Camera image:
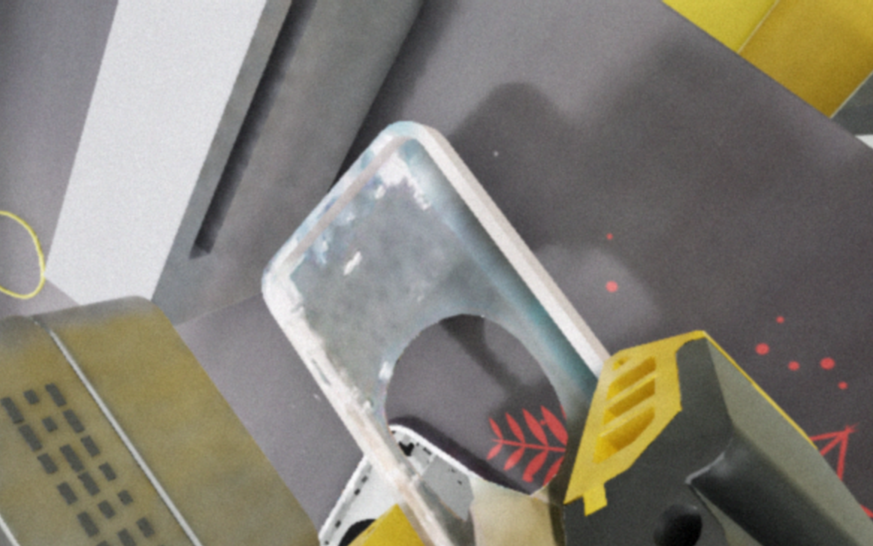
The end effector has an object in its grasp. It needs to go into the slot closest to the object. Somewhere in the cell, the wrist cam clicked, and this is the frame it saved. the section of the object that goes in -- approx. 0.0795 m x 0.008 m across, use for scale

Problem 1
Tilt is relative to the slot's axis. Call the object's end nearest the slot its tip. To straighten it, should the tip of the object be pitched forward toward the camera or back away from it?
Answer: The tip should be pitched forward toward the camera.
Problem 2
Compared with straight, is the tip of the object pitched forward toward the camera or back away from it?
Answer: The tip is pitched back away from the camera.
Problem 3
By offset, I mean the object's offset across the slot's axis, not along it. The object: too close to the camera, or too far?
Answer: Too far
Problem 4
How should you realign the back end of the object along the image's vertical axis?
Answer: Tilt it up
